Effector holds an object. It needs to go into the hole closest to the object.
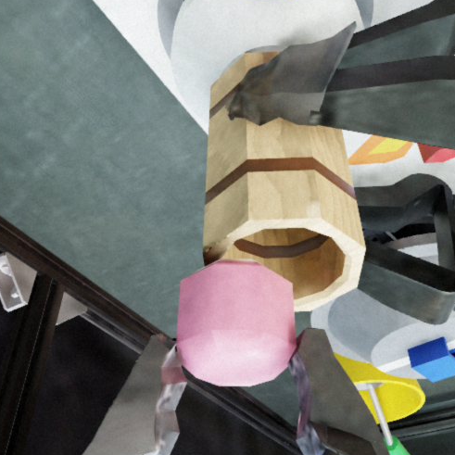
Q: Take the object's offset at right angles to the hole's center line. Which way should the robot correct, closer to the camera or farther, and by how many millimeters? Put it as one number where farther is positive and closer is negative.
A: +6.9 mm
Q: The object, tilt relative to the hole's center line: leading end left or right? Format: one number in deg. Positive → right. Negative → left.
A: 0.9
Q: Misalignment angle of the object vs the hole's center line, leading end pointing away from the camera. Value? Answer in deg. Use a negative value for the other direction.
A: -5.9
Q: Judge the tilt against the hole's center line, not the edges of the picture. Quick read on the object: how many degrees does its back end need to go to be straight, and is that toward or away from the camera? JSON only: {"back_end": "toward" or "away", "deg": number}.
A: {"back_end": "toward", "deg": 5.9}
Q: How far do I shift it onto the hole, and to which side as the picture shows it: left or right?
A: 12.3 mm to the right
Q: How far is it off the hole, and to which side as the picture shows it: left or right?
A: 12.3 mm to the left
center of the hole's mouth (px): [282, 271]
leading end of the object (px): [235, 277]
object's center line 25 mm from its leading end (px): [235, 373]
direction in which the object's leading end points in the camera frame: [0.02, -0.82, 0.58]
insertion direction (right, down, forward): [0.01, -0.75, 0.66]
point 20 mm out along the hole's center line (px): [287, 337]
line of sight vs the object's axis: 60.3°
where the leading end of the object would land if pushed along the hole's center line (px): [235, 257]
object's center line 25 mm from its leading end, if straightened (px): [236, 368]
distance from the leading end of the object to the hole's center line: 14.1 mm
